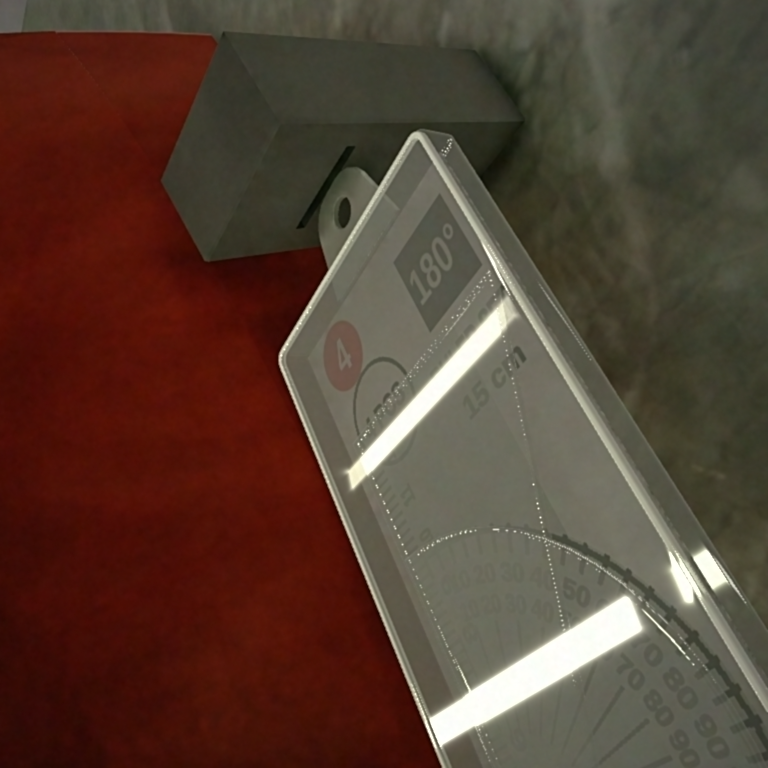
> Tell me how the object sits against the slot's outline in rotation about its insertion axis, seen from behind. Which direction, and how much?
Clockwise, 2 degrees
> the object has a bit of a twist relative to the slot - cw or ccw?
cw
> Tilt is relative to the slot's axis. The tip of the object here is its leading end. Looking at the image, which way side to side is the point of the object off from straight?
Right
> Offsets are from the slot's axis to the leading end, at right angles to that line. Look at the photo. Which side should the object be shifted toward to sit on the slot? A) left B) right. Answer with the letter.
A
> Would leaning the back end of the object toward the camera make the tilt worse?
Yes
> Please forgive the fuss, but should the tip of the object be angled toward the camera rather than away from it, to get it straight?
Yes
